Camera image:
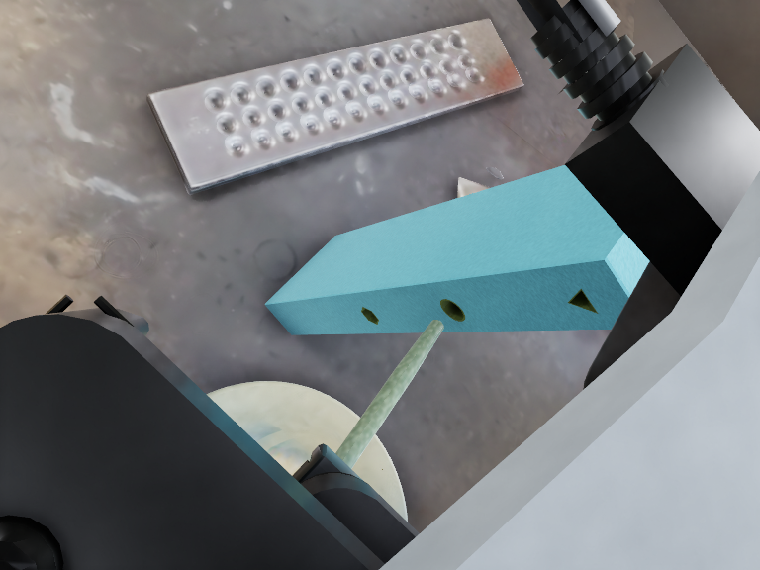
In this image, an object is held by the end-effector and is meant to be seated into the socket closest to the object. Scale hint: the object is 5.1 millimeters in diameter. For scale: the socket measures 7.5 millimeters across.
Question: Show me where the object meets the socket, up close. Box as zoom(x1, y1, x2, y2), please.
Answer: zoom(360, 250, 490, 380)
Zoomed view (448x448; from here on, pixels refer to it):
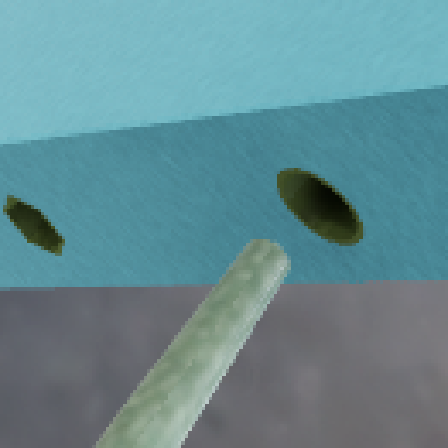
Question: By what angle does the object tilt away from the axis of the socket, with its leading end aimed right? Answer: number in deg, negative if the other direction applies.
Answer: -4
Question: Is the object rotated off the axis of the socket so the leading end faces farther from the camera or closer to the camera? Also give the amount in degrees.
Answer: farther, 14°
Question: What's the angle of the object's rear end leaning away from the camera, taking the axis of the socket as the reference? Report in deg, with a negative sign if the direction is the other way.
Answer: -14
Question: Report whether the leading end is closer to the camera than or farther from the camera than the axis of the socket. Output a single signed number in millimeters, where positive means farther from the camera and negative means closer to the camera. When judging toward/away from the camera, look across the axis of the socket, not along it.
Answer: 0.6
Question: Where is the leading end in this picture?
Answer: (272, 250)
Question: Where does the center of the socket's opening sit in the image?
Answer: (319, 206)
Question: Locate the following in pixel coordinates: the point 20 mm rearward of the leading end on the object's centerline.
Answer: (158, 415)
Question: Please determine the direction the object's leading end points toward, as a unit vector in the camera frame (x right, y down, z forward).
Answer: [0.49, -0.59, 0.64]
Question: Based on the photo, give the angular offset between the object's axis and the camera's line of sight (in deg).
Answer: 50°
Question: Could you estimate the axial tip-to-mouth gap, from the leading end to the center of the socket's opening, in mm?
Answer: 5.5 mm
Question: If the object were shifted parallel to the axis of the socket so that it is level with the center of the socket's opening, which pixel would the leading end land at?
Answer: (311, 204)
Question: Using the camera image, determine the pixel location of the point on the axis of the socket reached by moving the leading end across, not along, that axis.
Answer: (280, 252)
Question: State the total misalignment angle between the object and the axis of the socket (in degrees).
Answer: 15°
